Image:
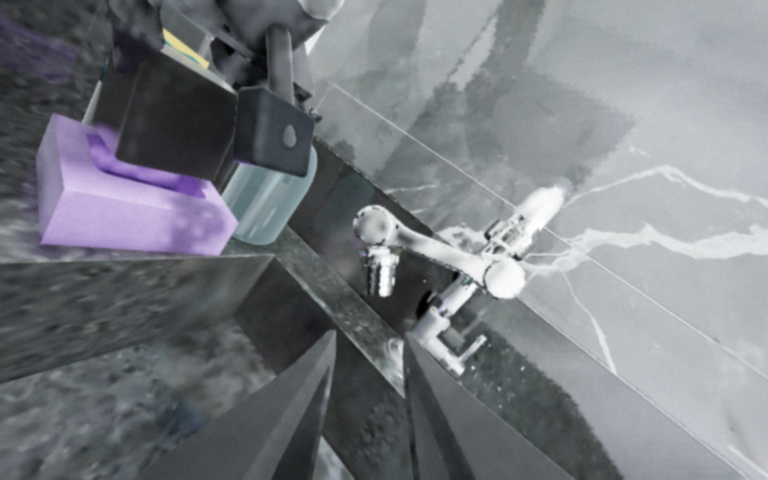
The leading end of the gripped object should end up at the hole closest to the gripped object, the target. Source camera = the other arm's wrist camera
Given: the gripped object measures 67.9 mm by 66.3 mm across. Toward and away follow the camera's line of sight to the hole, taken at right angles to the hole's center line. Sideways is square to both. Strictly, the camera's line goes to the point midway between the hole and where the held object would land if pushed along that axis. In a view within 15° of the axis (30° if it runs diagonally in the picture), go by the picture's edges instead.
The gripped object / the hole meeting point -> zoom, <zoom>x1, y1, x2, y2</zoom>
<zoom>50, 20, 270, 240</zoom>
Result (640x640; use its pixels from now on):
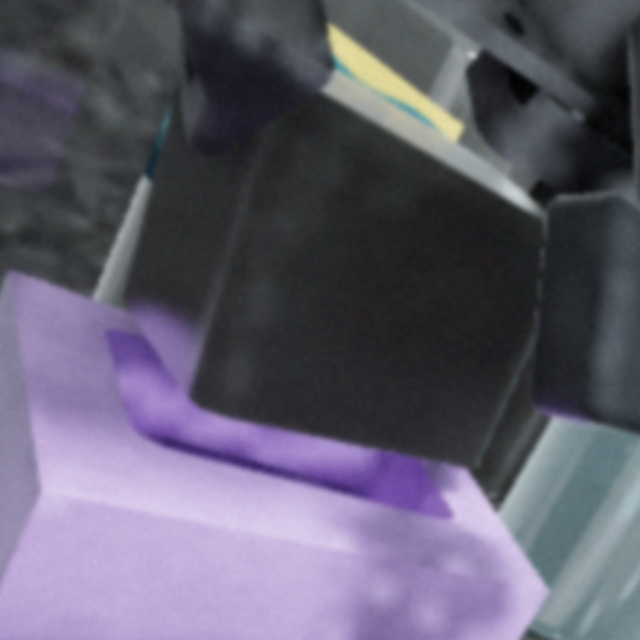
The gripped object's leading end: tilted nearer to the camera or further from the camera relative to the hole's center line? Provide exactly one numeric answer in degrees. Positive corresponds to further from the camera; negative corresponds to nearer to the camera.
2
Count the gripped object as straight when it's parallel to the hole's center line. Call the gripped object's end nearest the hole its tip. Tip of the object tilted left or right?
Right
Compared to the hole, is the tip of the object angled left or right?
Right.
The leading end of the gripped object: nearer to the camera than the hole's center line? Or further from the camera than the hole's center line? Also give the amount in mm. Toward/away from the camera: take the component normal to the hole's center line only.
Can't tell exactly from this view: somewhere between 9 mm further and 20 mm further. A closer look or another angle would help.
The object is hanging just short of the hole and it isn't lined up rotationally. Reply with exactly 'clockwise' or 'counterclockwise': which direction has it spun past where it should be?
counterclockwise
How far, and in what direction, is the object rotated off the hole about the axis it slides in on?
7 degrees counterclockwise
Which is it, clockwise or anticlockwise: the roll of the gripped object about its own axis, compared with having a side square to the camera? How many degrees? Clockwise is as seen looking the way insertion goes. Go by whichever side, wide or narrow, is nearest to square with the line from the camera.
Anticlockwise, 22 degrees
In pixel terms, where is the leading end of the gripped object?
(318, 391)
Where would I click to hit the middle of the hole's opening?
(296, 431)
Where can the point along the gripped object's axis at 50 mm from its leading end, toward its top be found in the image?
(371, 244)
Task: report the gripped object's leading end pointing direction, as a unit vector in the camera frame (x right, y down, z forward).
[-0.57, 0.78, 0.26]
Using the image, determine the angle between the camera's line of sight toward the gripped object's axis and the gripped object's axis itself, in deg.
68 degrees
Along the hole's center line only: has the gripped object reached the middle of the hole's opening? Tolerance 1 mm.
No
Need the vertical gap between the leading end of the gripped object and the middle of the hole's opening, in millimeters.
10 mm
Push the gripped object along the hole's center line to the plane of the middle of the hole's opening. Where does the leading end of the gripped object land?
(304, 419)
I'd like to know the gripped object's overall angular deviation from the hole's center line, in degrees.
5 degrees
